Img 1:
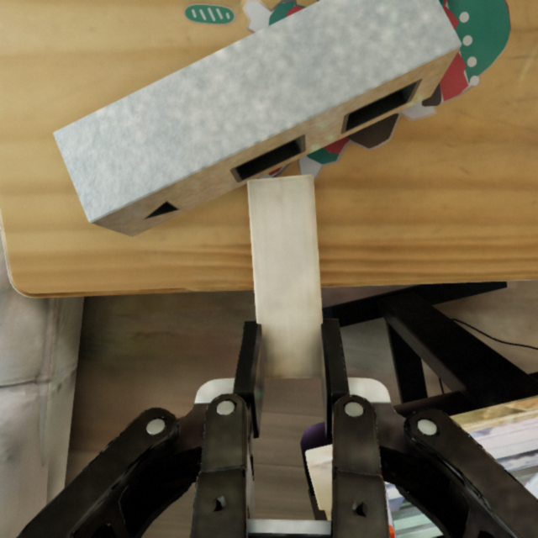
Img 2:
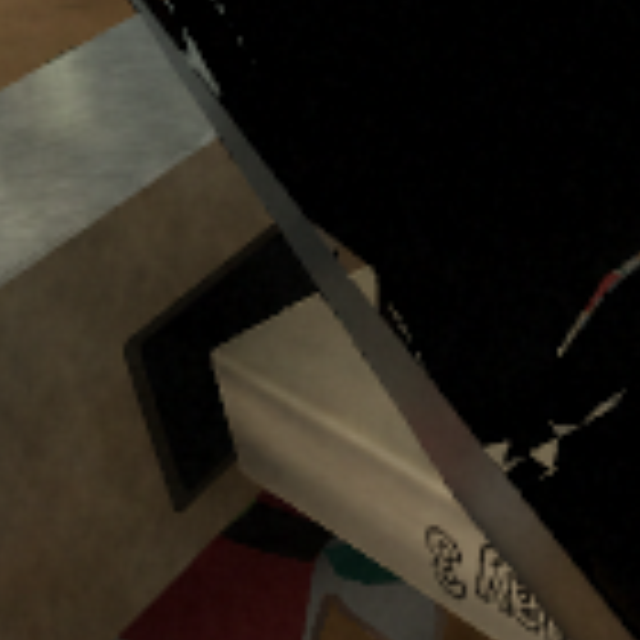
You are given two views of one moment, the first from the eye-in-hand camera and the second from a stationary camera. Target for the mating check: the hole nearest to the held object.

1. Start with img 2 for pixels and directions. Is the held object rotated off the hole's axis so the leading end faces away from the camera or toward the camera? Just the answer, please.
away
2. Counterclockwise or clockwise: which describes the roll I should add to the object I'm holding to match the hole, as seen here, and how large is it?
Clockwise, 2°.
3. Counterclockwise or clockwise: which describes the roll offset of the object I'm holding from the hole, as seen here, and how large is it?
Counterclockwise, 2°.
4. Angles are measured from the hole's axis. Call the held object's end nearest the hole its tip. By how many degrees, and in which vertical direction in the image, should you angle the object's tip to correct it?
15° down
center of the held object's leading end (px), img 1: (281, 180)
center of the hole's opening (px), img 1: (269, 159)
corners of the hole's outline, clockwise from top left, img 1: (234, 168), (300, 137), (301, 152), (241, 180)
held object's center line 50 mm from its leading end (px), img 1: (289, 309)
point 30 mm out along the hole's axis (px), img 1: (301, 229)
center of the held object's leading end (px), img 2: (329, 353)
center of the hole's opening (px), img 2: (244, 350)
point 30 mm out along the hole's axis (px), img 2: (524, 380)
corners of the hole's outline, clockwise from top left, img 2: (137, 346), (299, 215), (333, 354), (185, 496)
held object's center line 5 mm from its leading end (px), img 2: (362, 371)
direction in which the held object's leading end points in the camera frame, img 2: [-0.65, -0.39, 0.65]
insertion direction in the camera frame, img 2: [-0.86, -0.13, 0.49]
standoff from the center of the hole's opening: 9.3 mm
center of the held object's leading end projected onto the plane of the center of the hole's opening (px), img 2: (248, 344)
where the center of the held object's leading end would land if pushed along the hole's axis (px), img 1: (271, 158)
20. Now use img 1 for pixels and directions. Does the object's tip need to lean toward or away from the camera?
It needs to lean away from the camera.
